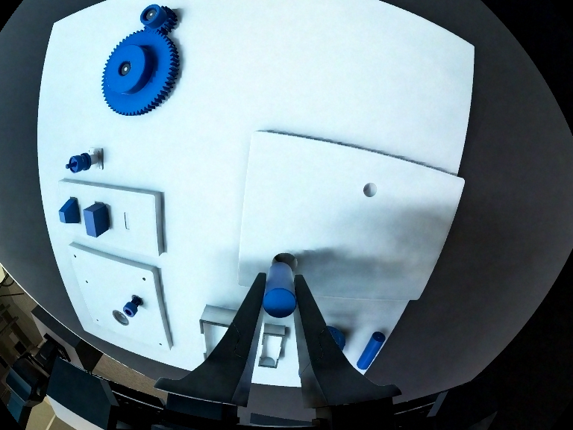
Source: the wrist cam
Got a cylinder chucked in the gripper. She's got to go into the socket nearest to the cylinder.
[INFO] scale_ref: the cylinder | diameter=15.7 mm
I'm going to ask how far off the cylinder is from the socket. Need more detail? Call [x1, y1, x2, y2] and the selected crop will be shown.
[250, 210, 380, 340]
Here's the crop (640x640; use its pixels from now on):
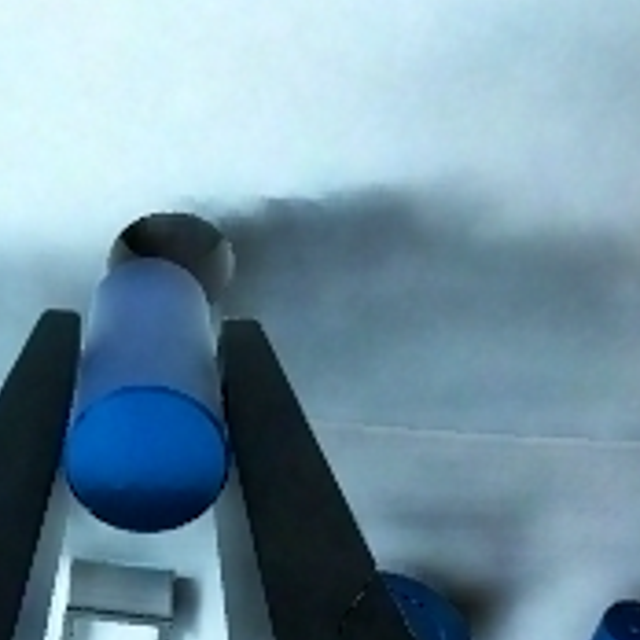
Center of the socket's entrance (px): (171, 266)
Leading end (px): (149, 312)
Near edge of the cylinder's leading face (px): (150, 256)
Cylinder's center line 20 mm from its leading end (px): (148, 362)
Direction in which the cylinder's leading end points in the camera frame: [-0.02, -0.05, 1.00]
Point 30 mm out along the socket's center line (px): (168, 405)
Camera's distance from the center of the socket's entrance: 15.7 cm
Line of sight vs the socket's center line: 32°
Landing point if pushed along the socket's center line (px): (150, 296)
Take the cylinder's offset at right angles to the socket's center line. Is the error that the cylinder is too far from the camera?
Yes
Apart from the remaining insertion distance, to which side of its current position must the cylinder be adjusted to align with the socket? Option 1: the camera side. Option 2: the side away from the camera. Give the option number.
1
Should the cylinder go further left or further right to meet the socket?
right
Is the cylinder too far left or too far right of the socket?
left
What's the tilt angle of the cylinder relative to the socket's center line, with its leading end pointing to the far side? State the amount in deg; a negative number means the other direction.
+17
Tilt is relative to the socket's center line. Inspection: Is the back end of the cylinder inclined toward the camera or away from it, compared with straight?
The back end is inclined 17° toward the camera.
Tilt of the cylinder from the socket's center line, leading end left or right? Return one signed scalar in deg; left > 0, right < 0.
+1
